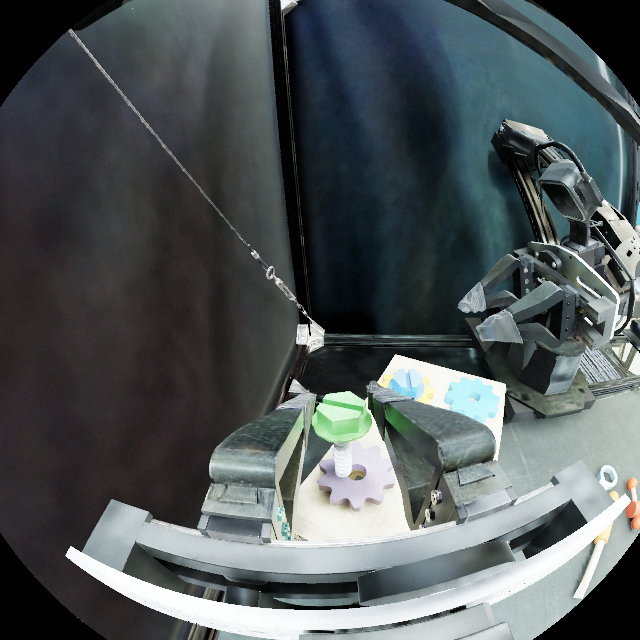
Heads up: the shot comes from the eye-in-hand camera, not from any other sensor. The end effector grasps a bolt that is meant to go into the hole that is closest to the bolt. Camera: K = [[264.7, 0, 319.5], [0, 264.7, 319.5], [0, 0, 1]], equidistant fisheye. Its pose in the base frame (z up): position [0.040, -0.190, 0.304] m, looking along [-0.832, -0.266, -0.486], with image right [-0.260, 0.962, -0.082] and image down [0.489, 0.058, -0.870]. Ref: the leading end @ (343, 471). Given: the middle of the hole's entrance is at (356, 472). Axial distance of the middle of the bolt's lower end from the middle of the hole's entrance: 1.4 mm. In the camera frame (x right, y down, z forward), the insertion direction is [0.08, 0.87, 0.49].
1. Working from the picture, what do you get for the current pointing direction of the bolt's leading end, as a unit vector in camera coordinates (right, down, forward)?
[0.07, 0.94, 0.34]

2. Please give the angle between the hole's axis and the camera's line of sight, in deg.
28°

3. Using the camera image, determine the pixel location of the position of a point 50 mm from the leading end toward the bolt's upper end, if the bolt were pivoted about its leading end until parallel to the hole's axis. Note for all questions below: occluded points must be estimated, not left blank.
(341, 428)

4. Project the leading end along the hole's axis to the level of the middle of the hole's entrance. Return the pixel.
(343, 472)

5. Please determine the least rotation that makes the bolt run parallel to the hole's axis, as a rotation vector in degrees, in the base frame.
[-2, 9, 0]

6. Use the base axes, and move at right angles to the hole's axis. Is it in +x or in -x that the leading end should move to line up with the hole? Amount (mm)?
-x, 1.9 mm

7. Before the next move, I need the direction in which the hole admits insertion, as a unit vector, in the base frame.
[0.00, 0.00, -1.00]

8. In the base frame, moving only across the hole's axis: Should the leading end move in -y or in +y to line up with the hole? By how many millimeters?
+y, 8.8 mm

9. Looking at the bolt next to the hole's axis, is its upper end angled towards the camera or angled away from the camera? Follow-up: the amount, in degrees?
away, 9°

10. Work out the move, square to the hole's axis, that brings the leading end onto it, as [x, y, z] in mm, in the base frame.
[-1.9, 8.8, 0.0]
